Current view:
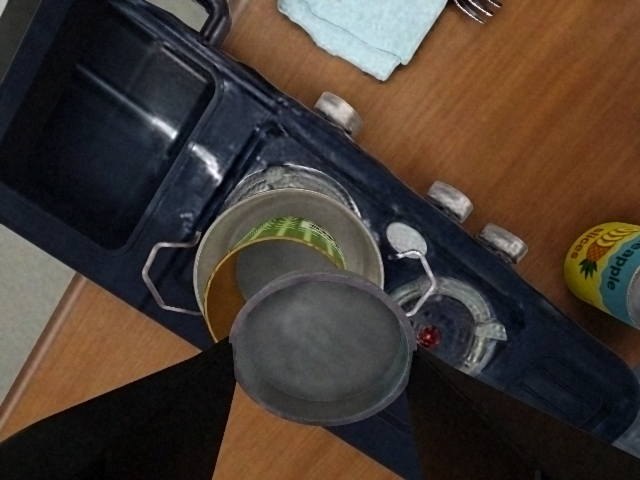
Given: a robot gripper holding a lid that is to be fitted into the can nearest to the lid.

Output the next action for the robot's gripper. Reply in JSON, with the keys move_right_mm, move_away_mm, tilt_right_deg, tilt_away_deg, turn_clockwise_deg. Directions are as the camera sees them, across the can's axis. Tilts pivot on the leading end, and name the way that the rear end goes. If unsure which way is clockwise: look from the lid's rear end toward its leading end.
{"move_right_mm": -17.7, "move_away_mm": -1.4, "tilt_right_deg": 0, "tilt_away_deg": -8, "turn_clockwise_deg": 0}
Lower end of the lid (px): (322, 337)
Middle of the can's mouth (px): (280, 310)
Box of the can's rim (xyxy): [206, 239, 352, 374]
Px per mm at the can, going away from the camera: 2.2
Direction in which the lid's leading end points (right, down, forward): [0.02, -0.36, 0.93]
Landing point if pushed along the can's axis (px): (321, 318)
